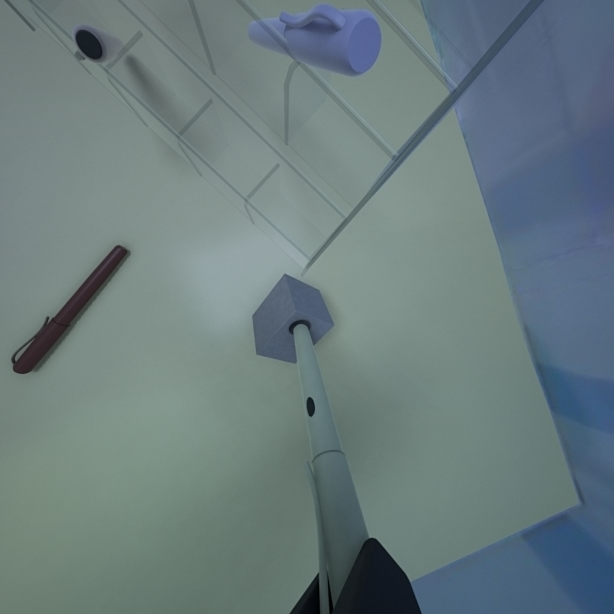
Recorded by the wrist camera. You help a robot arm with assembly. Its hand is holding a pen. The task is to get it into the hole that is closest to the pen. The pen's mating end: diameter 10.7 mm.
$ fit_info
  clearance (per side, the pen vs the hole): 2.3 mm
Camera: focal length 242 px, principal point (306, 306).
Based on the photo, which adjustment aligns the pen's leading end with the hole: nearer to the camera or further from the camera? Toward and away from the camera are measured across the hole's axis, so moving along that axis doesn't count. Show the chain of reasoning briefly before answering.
Leading end at (300, 328), hole at (299, 327)
Gap along the axis ≈ 2.7 mm
Pushed straight in, it lands at (299, 325)
Its miss has a component of 2.0 px nearer to the camera
Scale that way ≈ 0.95 px/mm
Offset = 2.0 / 0.95 = 2.1 mm
Answer: Further
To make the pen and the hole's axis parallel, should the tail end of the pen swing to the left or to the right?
Right
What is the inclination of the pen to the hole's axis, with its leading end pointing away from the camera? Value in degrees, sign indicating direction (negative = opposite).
13
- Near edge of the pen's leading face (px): (298, 323)
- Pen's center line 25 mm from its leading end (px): (305, 353)
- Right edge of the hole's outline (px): (310, 324)
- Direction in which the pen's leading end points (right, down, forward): [-0.15, -0.51, 0.85]
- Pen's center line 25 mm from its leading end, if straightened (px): (309, 359)
